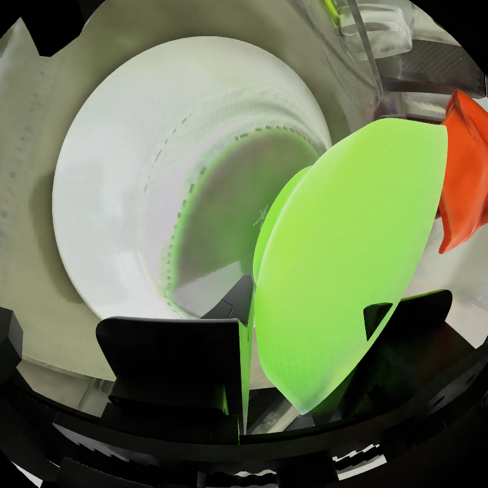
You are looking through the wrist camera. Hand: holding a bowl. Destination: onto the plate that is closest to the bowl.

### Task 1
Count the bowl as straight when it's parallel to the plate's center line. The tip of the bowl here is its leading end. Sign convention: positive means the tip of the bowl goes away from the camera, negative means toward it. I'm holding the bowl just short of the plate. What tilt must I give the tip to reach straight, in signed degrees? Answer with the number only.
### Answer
10
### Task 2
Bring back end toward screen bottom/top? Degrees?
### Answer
Toward screen top, 5°
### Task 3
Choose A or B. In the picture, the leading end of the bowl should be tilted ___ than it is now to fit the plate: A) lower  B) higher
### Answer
A
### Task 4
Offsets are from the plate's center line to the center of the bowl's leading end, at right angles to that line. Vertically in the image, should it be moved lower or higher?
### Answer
Higher
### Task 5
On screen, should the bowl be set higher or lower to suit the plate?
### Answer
higher
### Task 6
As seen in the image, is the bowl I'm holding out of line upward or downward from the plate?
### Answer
downward
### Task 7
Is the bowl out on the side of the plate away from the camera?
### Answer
Yes
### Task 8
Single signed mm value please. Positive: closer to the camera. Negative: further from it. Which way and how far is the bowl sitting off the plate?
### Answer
-20.0
